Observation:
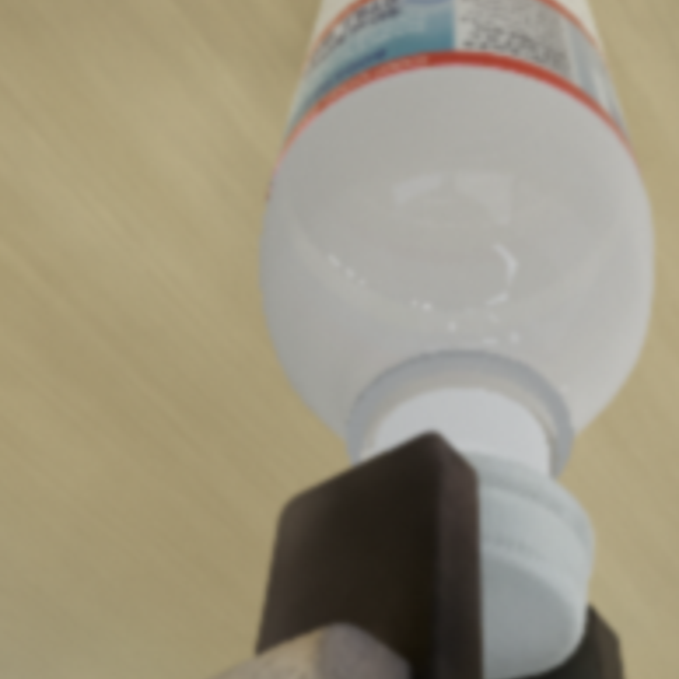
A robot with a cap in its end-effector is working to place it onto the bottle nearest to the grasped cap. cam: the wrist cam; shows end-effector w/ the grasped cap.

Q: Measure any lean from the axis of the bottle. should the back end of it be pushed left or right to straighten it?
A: right
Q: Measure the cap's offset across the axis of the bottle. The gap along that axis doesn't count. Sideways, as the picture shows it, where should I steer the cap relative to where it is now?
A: Further left
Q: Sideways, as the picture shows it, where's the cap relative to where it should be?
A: Too far right
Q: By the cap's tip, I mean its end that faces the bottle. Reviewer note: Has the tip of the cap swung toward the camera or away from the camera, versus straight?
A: The tip has swung 4° toward the camera.
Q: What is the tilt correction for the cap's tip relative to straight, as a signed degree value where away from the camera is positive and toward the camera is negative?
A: +4°
